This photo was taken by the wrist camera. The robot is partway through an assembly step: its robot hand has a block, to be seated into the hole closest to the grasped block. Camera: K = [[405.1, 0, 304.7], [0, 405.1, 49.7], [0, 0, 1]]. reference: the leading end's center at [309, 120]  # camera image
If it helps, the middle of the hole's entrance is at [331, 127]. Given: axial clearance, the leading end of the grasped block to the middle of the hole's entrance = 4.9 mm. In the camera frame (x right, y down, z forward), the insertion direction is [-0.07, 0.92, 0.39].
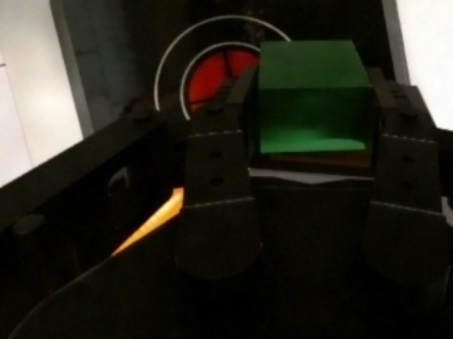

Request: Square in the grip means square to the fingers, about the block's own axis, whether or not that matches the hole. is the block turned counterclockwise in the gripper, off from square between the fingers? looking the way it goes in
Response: yes
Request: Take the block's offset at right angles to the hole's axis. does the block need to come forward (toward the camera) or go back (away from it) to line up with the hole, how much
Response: back, 4.1 mm
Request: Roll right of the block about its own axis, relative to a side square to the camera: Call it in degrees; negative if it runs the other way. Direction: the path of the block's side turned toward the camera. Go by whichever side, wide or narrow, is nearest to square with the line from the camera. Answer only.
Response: 6
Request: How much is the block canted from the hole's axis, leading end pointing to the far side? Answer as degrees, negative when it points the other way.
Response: 2
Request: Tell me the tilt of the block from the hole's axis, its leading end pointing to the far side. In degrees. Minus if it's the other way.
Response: 2
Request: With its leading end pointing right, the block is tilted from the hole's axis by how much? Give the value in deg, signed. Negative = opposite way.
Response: 3
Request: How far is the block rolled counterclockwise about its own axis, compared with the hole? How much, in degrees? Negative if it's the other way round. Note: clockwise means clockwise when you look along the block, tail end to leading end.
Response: 6
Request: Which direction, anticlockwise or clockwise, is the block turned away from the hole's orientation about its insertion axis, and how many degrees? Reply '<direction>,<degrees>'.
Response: anticlockwise,6
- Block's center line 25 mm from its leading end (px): [310, 63]
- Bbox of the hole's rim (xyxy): [277, 98, 388, 164]
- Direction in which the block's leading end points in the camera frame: [-0.02, 0.91, 0.42]
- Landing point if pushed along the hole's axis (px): [308, 130]
